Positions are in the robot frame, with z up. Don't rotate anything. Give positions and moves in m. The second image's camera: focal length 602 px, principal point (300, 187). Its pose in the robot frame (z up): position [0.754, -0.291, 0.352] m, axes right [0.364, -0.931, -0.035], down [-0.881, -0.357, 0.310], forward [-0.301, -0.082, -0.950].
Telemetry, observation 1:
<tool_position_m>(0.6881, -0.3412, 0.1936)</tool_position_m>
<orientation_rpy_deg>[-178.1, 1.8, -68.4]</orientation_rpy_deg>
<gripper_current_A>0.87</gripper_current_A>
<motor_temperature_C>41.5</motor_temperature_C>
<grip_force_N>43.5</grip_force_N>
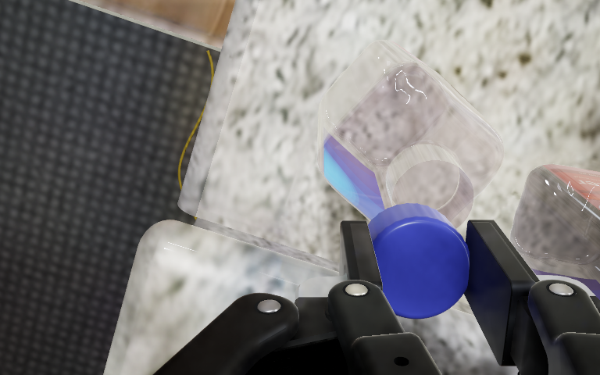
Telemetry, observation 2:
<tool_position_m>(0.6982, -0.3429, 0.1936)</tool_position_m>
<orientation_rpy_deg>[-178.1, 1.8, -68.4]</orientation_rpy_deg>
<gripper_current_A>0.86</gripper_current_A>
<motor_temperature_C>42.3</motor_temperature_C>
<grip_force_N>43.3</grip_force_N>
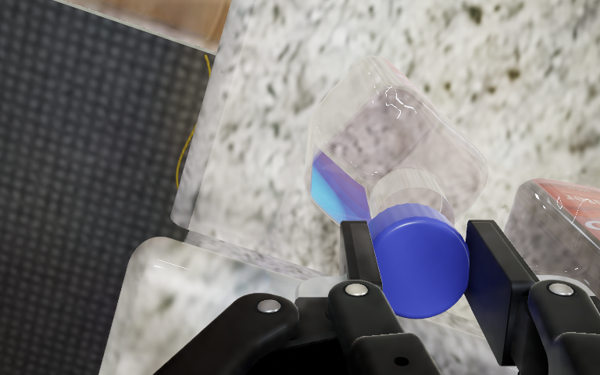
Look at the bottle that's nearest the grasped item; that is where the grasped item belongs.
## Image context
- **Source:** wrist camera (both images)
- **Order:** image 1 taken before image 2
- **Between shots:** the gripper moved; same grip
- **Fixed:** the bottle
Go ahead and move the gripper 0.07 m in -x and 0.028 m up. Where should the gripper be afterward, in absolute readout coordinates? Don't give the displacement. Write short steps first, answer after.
Now at (0.6982, -0.3429, 0.1936)
Move by (-0.0700, 0.0000, 0.0280)
x: 0.6982 - 0.0700 = 0.6282
y: -0.3429 + 0.0000 = -0.3429
z: 0.1936 + 0.0280 = 0.2216
=> (0.6282, -0.3429, 0.2216)
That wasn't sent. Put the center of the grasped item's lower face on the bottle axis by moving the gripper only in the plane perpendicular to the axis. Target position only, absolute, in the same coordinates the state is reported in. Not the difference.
(0.7033, -0.3442, 0.1936)
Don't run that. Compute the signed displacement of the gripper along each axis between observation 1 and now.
(0.0101, -0.0017, 0.0000)
